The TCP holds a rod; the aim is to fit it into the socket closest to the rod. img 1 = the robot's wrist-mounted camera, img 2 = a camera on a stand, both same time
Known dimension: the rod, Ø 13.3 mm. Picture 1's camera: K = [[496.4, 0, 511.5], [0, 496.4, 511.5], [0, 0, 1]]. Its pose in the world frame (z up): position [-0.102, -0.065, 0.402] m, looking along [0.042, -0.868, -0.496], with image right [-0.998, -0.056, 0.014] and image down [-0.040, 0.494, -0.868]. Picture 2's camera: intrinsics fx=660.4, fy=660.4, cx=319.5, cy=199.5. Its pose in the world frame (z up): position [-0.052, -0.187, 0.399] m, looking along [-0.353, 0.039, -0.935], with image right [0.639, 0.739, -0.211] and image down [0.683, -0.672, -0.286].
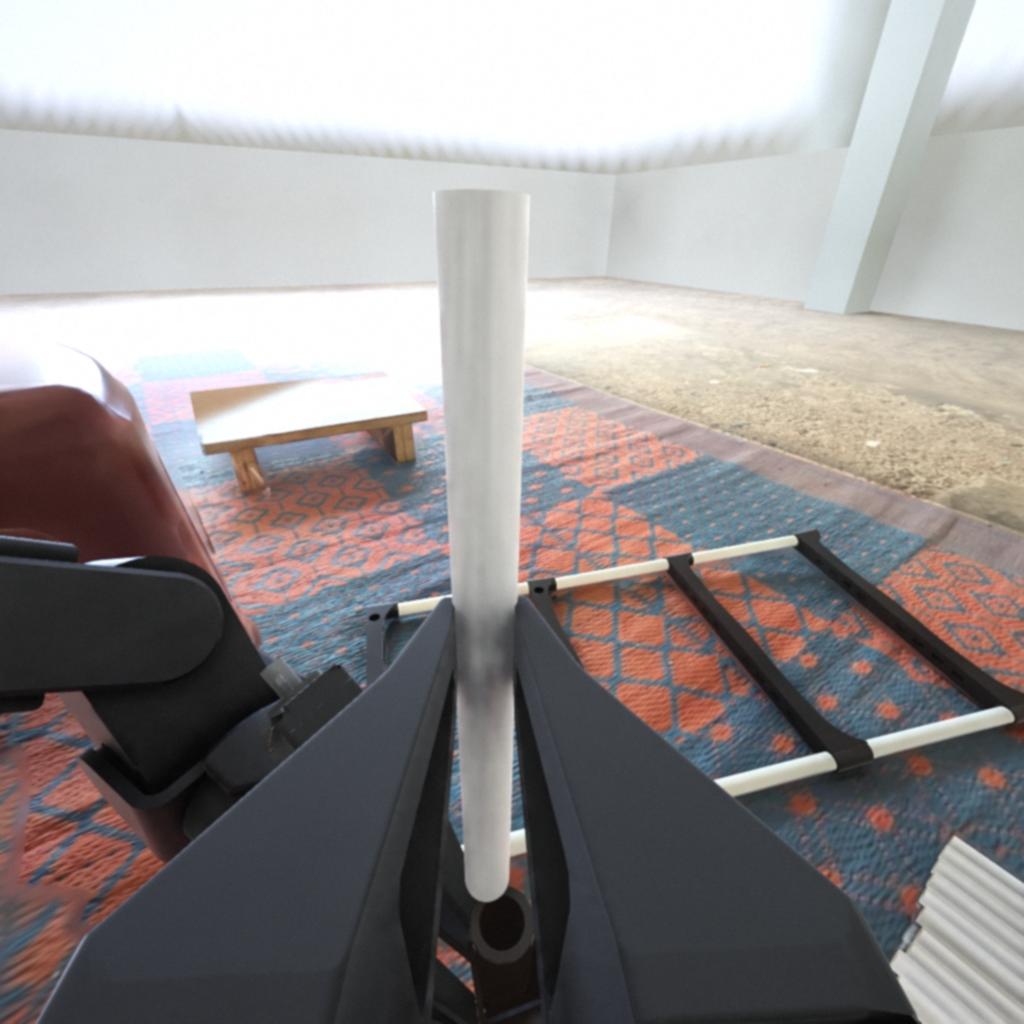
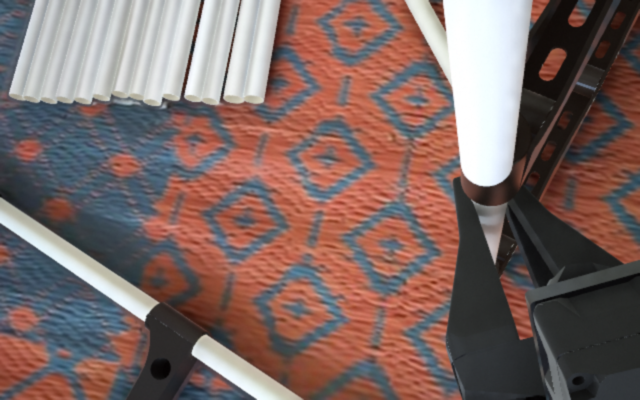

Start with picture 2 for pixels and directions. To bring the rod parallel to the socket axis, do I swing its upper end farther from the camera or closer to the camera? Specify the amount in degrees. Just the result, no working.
Farther, 1°
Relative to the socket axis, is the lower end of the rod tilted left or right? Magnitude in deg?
Right, 1°
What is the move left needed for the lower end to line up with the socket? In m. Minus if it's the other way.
-0.0017
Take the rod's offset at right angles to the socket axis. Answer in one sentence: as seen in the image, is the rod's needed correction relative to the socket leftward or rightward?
Its needed correction is rightward.
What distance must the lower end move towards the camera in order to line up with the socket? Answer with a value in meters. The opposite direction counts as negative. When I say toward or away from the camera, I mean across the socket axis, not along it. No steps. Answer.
-0.0101
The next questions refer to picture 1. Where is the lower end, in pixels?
[487, 876]
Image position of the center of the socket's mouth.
[502, 922]
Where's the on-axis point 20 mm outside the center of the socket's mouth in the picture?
[502, 888]
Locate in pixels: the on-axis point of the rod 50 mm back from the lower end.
[486, 772]
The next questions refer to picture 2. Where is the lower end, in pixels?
[486, 162]
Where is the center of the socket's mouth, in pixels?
[495, 136]
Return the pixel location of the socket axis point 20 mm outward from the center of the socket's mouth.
[498, 106]
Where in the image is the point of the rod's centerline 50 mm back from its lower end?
[486, 79]
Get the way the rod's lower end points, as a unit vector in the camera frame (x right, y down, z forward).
[0.23, 0.27, 0.93]
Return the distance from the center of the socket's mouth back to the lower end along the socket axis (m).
0.0064 m
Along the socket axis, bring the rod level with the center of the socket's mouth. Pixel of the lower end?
[485, 170]
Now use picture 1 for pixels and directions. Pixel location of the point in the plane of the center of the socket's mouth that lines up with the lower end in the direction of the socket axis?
[487, 886]
